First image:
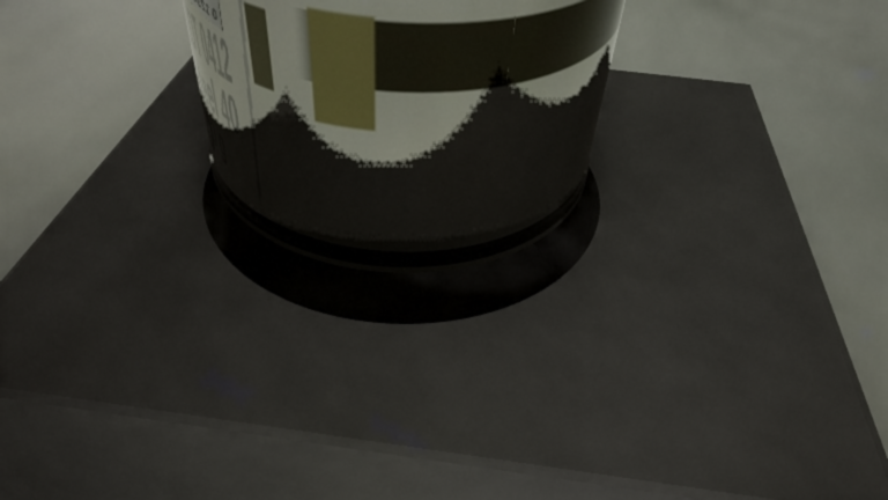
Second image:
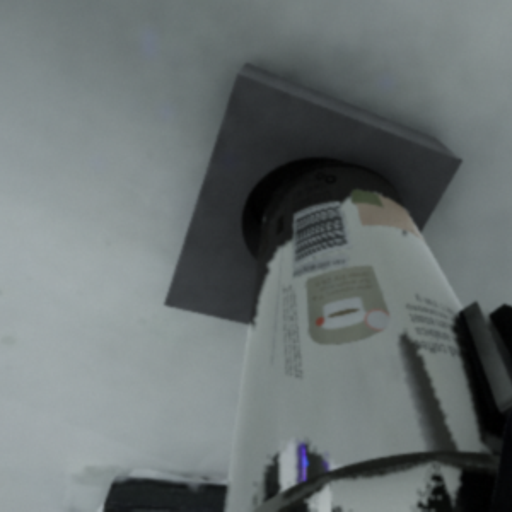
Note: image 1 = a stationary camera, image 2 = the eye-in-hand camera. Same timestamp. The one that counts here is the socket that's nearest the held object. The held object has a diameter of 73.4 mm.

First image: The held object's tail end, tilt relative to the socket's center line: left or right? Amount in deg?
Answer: 0°
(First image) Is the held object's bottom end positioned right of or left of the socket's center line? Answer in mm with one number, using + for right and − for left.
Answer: -0.5
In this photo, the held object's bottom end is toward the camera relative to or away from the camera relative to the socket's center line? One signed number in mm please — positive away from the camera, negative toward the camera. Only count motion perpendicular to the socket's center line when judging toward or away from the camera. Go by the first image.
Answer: 9.7
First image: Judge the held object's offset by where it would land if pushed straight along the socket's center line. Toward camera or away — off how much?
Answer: 9.7 mm away from the camera.
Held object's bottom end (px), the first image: [402, 144]
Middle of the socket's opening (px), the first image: [404, 179]
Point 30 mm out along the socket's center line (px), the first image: [407, 30]
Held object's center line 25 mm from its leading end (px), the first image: [405, 25]
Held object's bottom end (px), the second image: [334, 228]
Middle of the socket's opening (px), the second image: [315, 225]
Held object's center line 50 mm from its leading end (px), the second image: [348, 299]
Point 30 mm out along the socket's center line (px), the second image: [320, 262]
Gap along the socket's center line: 1.5 mm
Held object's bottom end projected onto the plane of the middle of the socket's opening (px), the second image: [334, 226]
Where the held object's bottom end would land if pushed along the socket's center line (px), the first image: [402, 150]
